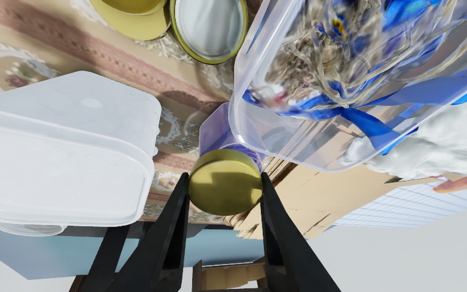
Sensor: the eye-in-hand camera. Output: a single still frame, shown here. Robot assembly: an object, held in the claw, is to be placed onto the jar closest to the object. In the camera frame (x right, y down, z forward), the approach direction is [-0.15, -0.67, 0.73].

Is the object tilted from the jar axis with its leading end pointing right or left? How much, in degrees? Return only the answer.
right, 5°
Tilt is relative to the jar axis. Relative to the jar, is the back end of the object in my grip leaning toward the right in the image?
No
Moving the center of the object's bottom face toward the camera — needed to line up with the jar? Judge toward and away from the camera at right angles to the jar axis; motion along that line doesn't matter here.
no
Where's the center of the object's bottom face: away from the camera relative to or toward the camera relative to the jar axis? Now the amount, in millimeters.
toward, 20 mm
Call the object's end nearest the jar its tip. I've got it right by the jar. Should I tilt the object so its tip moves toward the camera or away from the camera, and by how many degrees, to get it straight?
Tip toward the camera, 14°
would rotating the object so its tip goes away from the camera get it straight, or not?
no
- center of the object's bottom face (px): (225, 178)
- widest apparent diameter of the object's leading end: 69 px
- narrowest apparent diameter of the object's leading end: 53 px
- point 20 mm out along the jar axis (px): (241, 191)
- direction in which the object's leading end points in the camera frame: [-0.03, -0.49, 0.87]
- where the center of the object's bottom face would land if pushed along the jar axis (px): (223, 163)
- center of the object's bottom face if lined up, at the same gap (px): (240, 188)
